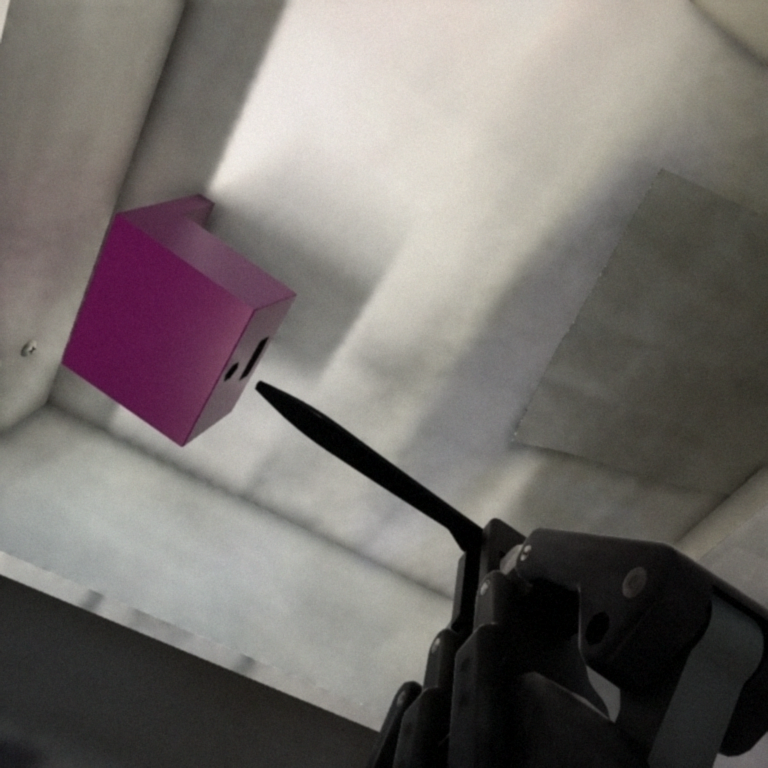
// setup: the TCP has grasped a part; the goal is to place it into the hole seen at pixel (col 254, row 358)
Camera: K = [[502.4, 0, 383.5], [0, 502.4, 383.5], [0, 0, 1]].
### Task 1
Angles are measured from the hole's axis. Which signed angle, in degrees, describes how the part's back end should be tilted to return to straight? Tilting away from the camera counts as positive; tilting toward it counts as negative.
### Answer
+3°
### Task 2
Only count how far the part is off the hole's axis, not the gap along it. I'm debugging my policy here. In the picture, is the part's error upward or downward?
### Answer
Downward
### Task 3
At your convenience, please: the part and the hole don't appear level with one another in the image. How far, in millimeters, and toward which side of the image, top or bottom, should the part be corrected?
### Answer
Toward the top, 7.2 mm
